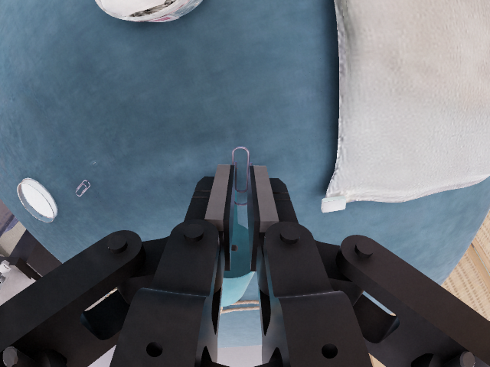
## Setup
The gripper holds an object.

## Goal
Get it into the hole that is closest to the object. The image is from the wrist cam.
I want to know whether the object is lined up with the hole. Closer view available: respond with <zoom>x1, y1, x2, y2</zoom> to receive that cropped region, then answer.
<zoom>170, 140, 330, 300</zoom>
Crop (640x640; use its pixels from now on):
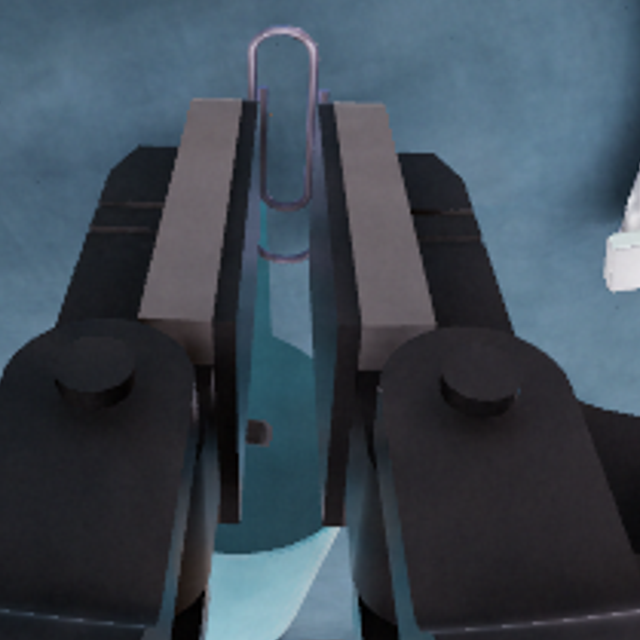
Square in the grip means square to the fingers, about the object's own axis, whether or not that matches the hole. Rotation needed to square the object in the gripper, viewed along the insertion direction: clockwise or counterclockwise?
Counterclockwise
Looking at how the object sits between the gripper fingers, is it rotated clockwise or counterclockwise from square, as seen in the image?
Clockwise
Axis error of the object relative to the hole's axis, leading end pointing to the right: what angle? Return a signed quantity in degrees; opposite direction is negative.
12
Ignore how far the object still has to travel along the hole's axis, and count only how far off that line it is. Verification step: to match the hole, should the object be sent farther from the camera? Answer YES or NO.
NO
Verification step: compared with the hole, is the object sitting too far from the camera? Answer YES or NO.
YES
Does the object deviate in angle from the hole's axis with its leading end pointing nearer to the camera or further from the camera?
nearer
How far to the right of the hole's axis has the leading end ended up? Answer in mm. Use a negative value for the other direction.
1.6
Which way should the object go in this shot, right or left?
It should go left.
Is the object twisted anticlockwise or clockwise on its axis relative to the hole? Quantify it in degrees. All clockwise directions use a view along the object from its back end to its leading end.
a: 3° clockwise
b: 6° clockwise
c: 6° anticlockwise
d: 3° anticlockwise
b
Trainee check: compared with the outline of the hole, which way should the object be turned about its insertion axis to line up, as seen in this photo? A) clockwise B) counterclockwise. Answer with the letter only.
B
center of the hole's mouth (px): [224, 428]
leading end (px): [283, 263]
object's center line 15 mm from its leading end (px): [285, 147]
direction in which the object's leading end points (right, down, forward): [-0.03, 0.86, 0.50]
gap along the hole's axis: 25.0 mm
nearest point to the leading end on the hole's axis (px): [259, 293]
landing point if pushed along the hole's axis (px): [245, 398]
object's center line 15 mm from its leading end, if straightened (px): [312, 159]
